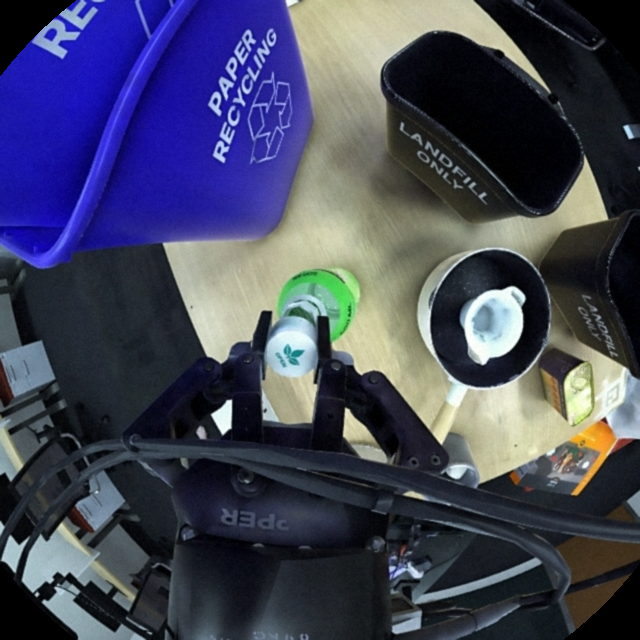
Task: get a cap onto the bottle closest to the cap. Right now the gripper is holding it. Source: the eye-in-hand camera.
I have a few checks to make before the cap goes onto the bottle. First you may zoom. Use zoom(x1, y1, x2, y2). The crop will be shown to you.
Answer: zoom(240, 280, 340, 380)
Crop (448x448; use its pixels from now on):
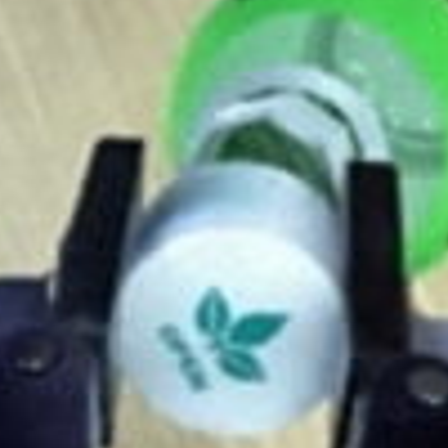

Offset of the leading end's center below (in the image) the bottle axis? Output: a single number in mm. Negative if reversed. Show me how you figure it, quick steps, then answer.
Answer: Leading end at [238, 262], bottle at [255, 191]
Gap along the axis ≈ 8.3 mm
Pushed straight on, it lands at [253, 247]
Its miss has a component of 55.7 px toward the bottom of the picture
Scale that way ≈ 6.88 px/mm
Offset = 55.7 / 6.88 = 8.1 mm
Final answer: +8.1

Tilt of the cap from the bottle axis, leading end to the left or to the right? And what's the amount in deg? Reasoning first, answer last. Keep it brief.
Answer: Leading end at [238, 262]
20 mm back along its center line: [232, 336]
If it were straight, that would be at [195, 304]
The difference has a component of 34.2 px to the right
At about 7.91 px/mm, that's 34.2 / 7.91 = 4.3 mm
Its rear end leans asin(4.3 / 20) = 12° that way, so its leading end points to the left
Final answer: Left, 12°

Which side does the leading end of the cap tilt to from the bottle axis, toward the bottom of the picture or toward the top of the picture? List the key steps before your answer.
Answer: Leading end at [238, 262]
20 mm back along its center line: [232, 336]
If it were straight, that would be at [195, 304]
The difference has a component of 32.2 px toward the bottom of the picture
At about 7.85 px/mm, that's 32.2 / 7.85 = 4.1 mm
Its rear end leans asin(4.1 / 20) = 12° that way, so its leading end points toward the top of the picture
Final answer: Up
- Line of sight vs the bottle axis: 19°
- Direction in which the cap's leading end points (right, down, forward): [-0.05, -0.39, 0.92]
